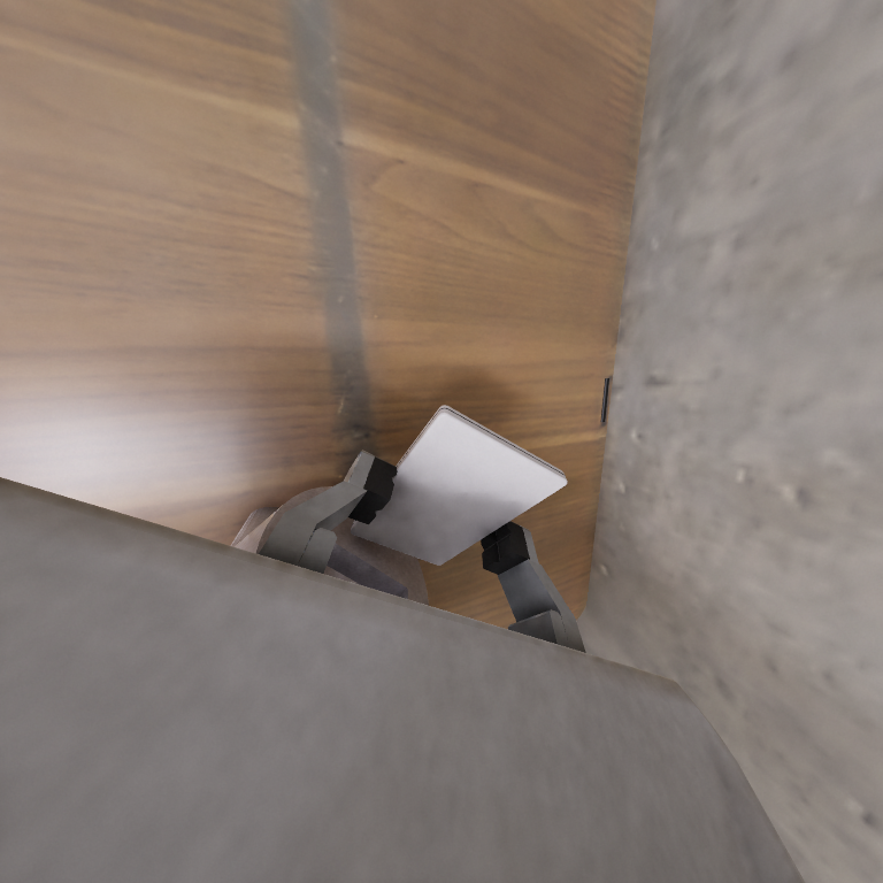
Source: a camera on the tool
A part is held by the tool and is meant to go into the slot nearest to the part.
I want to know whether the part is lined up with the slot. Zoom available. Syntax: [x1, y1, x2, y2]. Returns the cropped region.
[190, 330, 610, 750]
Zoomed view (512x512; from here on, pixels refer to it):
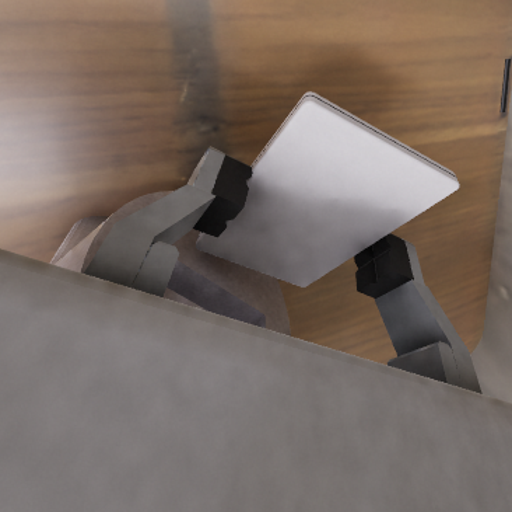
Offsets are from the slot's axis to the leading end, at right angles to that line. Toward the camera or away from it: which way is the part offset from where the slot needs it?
Away
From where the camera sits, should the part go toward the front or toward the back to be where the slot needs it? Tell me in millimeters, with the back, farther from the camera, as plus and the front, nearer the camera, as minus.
-18 mm
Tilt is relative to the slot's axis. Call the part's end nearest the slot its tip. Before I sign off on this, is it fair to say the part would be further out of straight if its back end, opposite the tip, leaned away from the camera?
No
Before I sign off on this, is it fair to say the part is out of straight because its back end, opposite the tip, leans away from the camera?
No
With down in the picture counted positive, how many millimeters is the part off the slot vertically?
-2 mm
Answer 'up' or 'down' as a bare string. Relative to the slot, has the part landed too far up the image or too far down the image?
up
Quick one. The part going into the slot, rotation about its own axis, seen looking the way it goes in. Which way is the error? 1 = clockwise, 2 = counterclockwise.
2
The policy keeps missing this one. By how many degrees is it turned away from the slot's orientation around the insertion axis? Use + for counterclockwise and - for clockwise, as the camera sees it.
2°
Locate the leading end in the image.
(251, 263)
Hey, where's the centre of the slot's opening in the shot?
(211, 296)
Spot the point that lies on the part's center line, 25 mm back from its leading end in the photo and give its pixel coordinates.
(283, 236)
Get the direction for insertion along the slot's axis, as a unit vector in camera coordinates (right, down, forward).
[-0.77, 0.59, 0.25]
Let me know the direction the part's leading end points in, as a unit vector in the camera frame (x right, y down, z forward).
[-0.57, 0.63, 0.53]
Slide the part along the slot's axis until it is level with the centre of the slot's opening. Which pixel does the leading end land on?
(236, 274)
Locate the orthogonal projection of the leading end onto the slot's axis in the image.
(228, 284)
